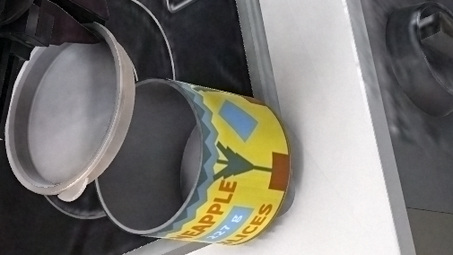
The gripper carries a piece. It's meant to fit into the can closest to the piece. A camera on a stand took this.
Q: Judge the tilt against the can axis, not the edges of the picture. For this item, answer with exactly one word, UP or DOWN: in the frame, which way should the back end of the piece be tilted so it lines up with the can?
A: DOWN
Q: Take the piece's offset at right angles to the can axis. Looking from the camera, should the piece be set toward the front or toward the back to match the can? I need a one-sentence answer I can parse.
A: It should be set toward the back.
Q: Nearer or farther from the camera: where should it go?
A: farther
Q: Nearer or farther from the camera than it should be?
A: nearer
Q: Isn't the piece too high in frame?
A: Yes
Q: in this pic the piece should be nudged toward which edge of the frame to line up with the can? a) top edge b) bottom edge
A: b
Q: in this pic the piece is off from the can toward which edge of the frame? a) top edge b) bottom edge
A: a
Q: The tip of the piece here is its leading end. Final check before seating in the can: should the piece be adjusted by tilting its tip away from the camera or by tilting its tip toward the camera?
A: It should be adjusted by tilting its tip 2.6° away from the camera.
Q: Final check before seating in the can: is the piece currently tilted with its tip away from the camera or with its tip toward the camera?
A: It is tilted with its tip 2.6° toward the camera.
